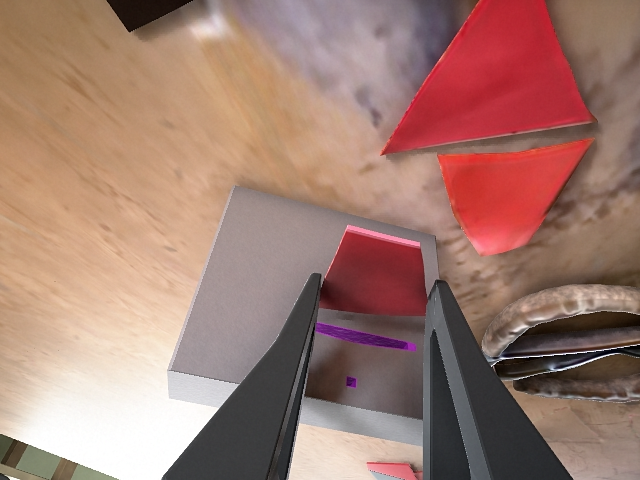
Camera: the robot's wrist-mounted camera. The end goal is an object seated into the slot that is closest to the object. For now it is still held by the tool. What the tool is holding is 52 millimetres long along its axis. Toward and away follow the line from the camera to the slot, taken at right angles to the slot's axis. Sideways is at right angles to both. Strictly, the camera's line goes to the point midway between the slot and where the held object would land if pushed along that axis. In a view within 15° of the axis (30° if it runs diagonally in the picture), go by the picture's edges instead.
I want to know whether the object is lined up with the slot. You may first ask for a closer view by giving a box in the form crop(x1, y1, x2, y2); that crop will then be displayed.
crop(240, 130, 540, 430)
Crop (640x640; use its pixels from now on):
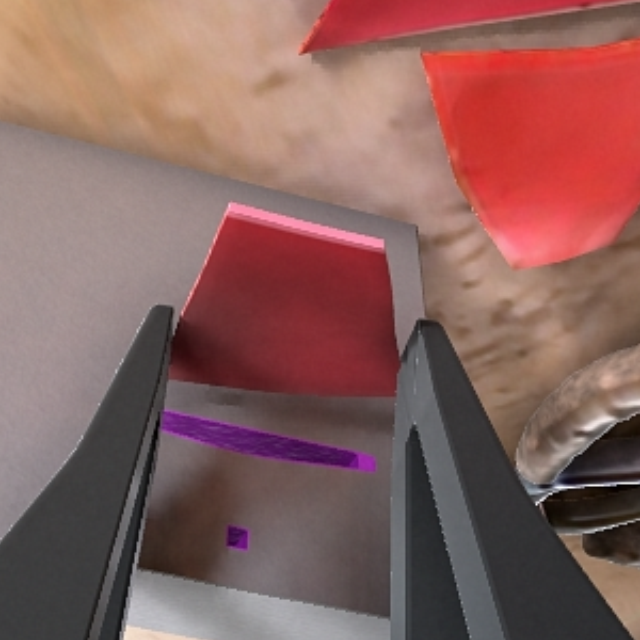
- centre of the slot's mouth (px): [242, 440]
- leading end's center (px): [278, 388]
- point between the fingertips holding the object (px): [289, 332]
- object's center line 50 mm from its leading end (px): [297, 224]
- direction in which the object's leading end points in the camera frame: [0.05, 0.55, 0.84]
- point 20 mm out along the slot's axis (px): [280, 382]
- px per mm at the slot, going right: 5.8
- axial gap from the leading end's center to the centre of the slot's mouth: 12.4 mm
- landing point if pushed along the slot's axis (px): [255, 422]
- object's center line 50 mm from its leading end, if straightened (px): [404, 193]
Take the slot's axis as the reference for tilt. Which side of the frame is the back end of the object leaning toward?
Left
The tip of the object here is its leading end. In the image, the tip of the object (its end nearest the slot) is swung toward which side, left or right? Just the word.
right
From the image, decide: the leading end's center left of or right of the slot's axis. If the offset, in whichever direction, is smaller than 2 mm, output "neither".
neither
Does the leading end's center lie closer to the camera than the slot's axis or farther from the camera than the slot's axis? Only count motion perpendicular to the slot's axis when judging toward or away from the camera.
farther
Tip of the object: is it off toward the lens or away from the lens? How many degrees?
Away from the lens, 15°
